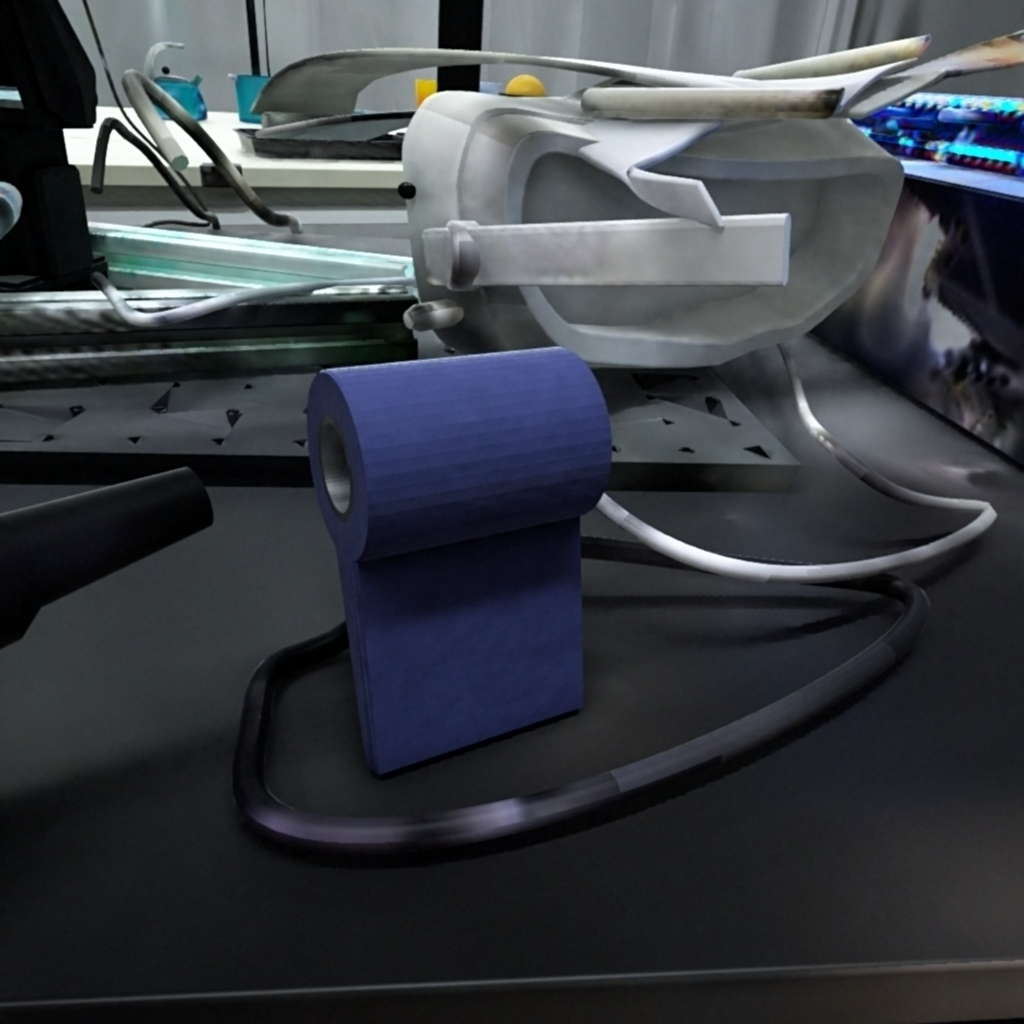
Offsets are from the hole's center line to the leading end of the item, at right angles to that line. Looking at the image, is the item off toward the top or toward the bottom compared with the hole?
It's off toward the bottom of the image.
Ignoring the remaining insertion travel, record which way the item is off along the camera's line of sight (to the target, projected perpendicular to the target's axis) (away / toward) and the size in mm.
Toward, 2.9 mm
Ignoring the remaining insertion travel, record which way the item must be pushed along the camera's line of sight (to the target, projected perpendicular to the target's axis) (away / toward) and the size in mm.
Away, 2.9 mm
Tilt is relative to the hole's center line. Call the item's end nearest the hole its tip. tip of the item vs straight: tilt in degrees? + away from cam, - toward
+11.1°
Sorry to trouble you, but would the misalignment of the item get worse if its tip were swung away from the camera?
Yes
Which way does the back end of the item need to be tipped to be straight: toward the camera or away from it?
The back end needs to be tipped away from the camera.
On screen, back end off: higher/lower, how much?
Lower, 11.8°
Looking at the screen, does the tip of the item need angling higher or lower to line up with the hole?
Lower
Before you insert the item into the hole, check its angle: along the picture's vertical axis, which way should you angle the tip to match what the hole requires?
Down
